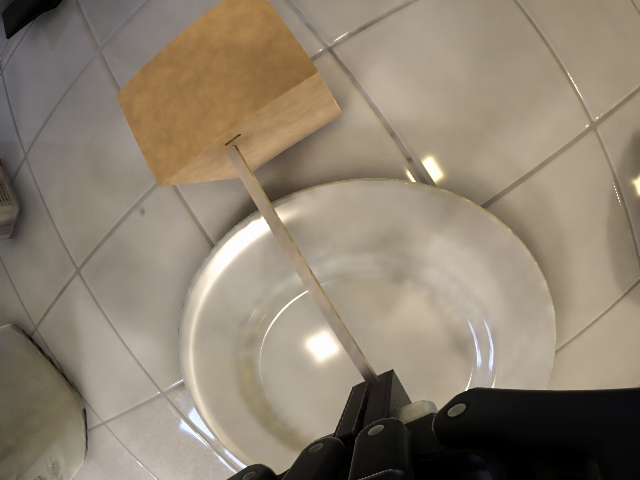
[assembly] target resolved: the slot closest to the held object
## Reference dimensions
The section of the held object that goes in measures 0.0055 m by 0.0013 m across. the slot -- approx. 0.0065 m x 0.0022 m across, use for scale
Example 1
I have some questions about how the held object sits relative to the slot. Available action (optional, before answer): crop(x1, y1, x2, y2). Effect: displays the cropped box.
crop(190, 120, 310, 240)
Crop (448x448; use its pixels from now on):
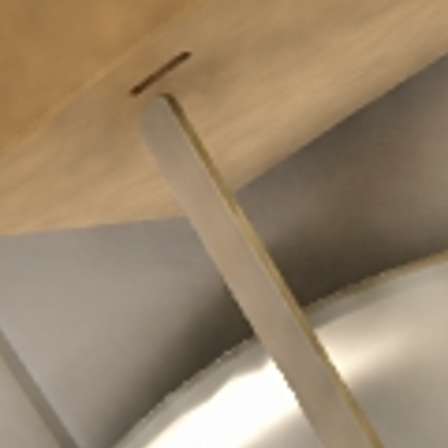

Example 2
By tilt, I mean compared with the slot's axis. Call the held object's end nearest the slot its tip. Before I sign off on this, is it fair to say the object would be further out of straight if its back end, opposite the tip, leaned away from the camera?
No

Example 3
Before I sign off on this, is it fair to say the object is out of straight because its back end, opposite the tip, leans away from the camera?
No

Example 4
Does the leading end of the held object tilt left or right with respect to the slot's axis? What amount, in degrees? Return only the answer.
0°

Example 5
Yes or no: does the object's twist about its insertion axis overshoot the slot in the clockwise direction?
No

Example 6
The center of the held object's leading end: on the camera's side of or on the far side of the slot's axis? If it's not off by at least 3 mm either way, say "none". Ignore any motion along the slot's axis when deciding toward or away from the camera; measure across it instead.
far side

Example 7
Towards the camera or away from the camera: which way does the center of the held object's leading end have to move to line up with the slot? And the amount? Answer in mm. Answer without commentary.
towards, 5 mm
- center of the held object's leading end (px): (152, 108)
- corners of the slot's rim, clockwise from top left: (123, 95), (183, 51), (193, 53), (134, 96)
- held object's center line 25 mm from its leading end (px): (291, 346)
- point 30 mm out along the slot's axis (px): (337, 377)
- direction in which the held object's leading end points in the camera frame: [-0.52, -0.86, 0.01]

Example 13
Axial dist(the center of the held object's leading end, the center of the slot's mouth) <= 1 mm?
yes
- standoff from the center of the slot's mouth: 1 mm
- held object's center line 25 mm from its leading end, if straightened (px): (294, 348)
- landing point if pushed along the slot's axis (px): (148, 100)
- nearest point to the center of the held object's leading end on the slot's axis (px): (163, 83)
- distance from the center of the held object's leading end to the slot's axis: 5 mm
